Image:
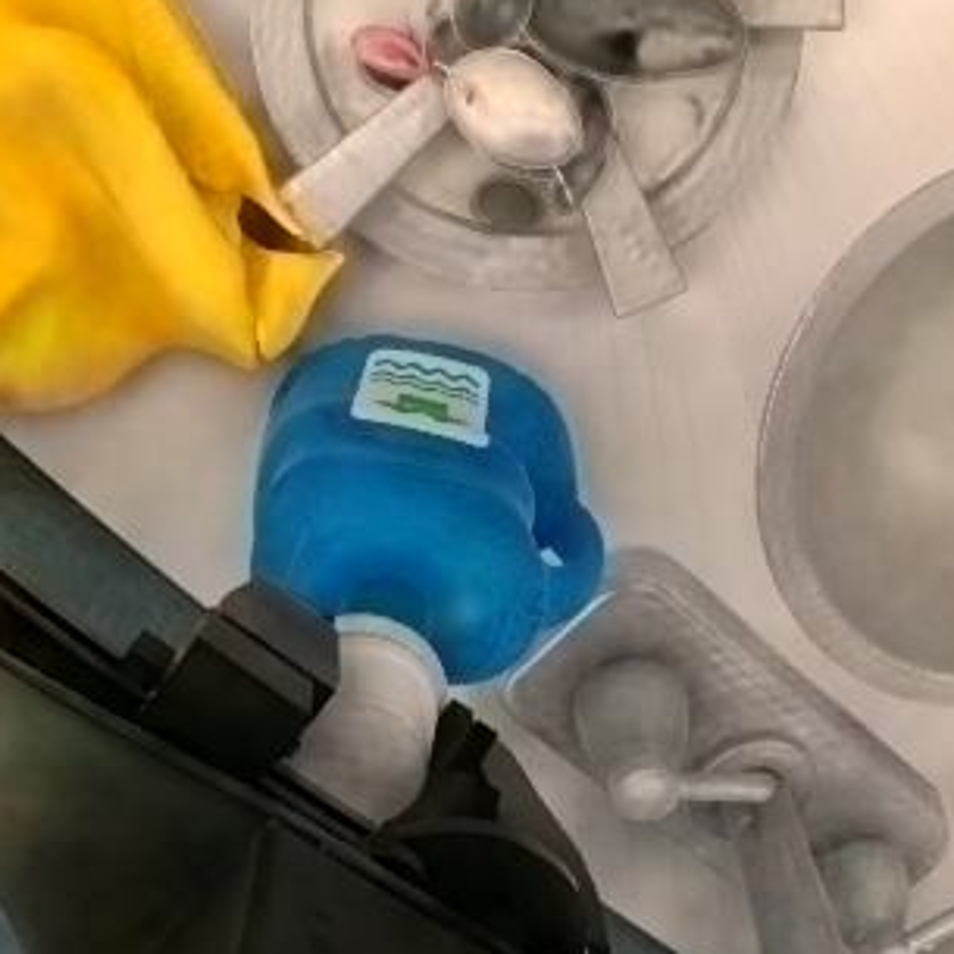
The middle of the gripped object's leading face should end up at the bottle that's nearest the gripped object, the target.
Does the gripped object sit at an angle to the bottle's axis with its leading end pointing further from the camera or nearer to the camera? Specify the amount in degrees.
Further, 8.5°

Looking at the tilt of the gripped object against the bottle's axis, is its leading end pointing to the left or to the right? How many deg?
Left, 2.2°

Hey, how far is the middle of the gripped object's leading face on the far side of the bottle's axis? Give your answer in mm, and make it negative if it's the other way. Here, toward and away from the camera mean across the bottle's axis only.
-3.1

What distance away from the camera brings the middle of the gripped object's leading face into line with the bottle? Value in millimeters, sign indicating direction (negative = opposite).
3.1

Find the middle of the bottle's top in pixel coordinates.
[379, 652]

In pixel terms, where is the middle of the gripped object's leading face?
[360, 691]

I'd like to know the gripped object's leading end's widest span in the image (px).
172 px

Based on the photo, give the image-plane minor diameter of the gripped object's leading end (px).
152 px

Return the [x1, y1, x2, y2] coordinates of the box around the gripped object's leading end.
[275, 612, 446, 765]

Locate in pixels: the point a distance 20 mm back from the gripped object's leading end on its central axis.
[354, 752]

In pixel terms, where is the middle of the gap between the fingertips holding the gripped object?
[343, 723]

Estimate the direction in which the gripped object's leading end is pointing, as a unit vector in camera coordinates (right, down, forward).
[0.06, -0.05, 1.00]

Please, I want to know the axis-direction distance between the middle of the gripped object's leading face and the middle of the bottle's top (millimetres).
17.2 mm

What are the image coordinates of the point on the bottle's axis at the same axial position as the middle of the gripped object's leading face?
[368, 710]

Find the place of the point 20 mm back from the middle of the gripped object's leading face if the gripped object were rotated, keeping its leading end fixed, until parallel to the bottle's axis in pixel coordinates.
[344, 770]

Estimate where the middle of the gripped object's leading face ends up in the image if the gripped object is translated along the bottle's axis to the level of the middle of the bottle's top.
[371, 634]

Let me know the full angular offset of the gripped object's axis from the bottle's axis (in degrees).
8.8°
